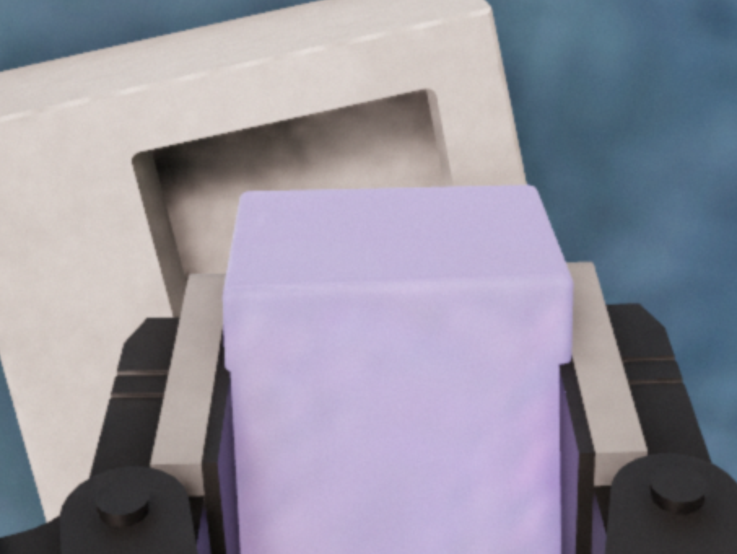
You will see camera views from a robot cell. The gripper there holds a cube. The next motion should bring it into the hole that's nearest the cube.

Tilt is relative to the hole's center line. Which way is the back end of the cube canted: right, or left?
It's canted left.
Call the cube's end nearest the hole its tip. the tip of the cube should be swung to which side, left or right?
left
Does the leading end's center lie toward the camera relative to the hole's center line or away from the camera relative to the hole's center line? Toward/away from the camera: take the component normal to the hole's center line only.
Away
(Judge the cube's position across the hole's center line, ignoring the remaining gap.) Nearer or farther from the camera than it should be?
farther
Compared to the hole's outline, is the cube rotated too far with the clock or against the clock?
with
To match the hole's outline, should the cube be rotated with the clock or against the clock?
against
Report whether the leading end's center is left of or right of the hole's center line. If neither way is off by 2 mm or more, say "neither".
Right
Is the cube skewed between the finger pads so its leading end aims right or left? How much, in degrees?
0 degrees
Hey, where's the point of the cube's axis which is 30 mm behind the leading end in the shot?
[394, 419]
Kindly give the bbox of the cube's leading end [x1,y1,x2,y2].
[240, 182, 537, 449]
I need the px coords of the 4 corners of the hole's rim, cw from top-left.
[129, 154], [433, 86], [491, 363], [199, 426]
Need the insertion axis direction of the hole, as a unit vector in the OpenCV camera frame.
[-0.02, -0.20, 0.98]
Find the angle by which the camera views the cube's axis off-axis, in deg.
21 degrees
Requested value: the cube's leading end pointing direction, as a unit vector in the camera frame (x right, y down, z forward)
[0.04, -0.20, 0.98]
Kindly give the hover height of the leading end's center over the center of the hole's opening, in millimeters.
17 mm
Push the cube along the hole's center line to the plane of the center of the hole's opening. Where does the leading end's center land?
[381, 274]
